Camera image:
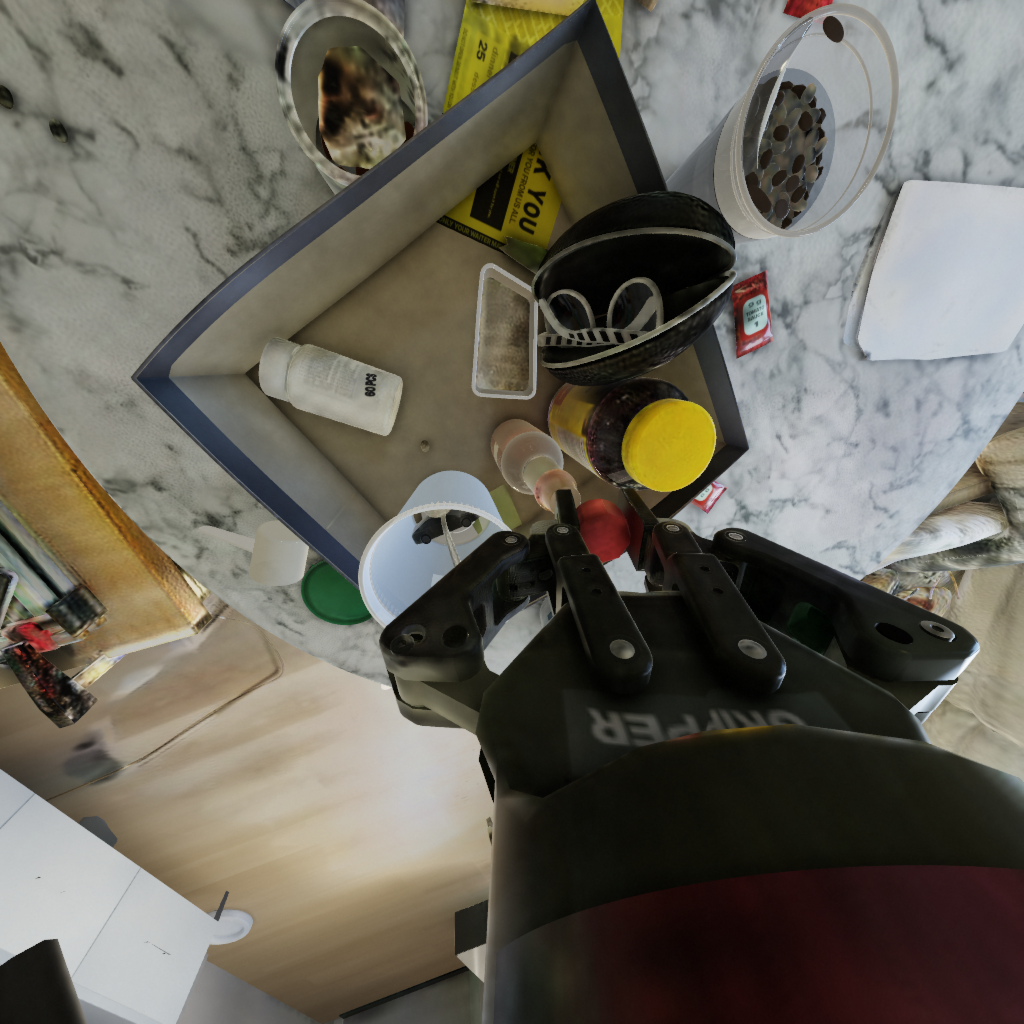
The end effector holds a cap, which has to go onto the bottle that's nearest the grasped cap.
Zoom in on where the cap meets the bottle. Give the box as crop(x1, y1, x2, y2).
crop(500, 460, 620, 580)
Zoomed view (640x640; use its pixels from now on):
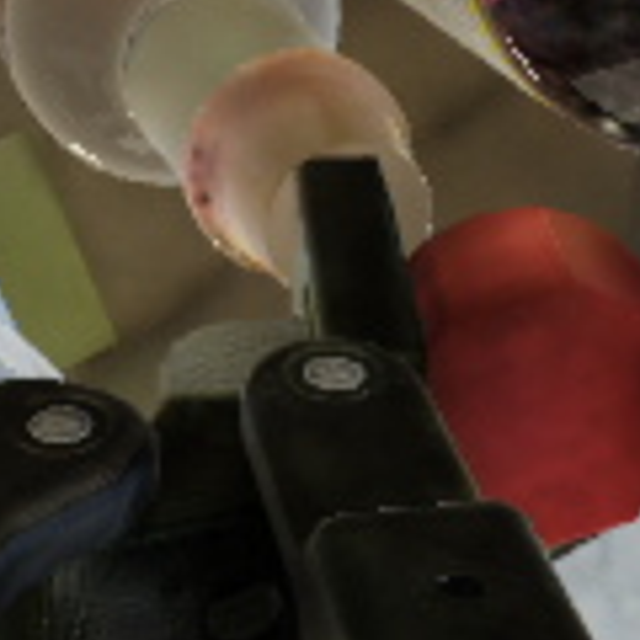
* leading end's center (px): (511,336)
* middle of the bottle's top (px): (349,224)
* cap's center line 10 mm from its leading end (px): (534,395)
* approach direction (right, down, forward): [-0.15, -0.37, 0.92]
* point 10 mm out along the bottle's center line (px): (378,258)
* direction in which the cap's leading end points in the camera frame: [0.03, -0.45, 0.89]
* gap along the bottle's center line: 37 mm
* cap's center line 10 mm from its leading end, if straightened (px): (556,385)
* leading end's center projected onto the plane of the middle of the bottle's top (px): (378,195)

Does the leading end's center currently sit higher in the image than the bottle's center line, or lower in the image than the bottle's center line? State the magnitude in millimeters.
3 mm higher

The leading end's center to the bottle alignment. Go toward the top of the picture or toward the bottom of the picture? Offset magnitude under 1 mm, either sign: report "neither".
down

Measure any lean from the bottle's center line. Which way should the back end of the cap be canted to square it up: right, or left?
It should be canted right.

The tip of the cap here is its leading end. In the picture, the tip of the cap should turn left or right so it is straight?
left

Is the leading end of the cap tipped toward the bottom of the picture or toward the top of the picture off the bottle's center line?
up

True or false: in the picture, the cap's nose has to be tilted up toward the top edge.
False
